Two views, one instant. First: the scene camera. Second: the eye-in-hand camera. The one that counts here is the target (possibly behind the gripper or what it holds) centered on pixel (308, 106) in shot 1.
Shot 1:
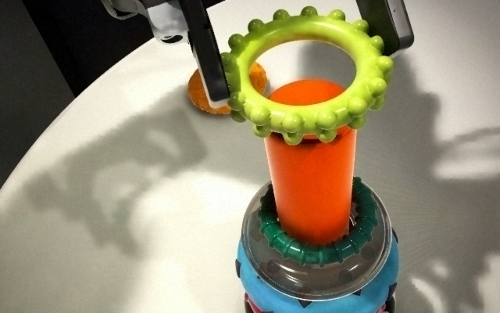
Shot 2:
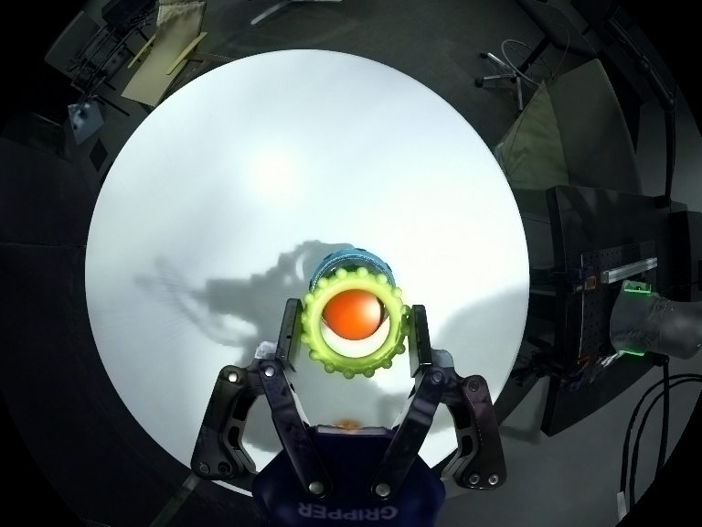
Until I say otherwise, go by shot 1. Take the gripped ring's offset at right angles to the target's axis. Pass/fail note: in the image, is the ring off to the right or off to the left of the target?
Off to the left
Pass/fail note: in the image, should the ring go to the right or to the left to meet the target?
To the right
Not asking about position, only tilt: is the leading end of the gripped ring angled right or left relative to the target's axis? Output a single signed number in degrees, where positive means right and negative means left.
-1
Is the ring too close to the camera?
No.
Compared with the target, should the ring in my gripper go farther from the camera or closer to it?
It should go closer to the camera.
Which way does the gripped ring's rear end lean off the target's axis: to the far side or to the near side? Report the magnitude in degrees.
4 deg to the near side
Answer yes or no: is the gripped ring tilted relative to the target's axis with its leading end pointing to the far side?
Yes
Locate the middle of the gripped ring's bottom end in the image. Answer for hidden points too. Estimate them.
[302, 83]
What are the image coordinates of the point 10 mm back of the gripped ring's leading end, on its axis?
[301, 65]
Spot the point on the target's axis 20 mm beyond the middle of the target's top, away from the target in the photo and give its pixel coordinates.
[306, 67]
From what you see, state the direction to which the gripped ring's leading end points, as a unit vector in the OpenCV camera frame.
[0.11, 0.60, 0.79]
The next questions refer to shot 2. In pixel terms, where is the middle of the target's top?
[354, 312]
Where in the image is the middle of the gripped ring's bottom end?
[354, 322]
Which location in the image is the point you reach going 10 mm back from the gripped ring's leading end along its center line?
[355, 324]
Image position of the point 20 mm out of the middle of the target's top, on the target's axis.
[355, 318]
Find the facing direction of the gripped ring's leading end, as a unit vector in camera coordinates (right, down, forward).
[0.00, 0.08, 1.00]
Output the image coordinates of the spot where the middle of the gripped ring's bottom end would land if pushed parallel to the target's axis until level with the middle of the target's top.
[354, 319]
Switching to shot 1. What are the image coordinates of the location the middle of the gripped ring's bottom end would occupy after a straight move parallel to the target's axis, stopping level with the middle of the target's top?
[303, 99]
